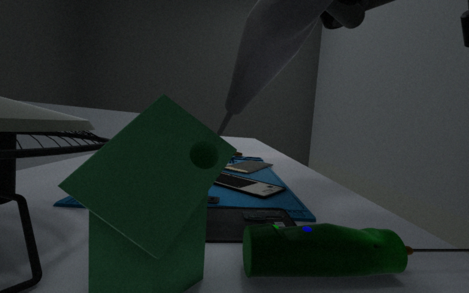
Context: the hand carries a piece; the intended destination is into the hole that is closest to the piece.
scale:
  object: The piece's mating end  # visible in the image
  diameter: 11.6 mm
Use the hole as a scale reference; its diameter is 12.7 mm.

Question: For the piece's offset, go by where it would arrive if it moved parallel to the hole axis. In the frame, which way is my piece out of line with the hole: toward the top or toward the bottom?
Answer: top
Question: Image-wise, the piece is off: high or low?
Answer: High
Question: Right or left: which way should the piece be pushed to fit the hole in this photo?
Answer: It should be pushed to the left.
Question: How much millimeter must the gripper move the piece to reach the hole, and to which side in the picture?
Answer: 3 mm to the left
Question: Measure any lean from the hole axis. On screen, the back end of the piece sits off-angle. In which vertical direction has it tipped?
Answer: Up
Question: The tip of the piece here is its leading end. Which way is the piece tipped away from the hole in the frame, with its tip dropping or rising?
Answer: dropping
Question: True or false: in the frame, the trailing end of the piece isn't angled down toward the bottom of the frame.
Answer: True
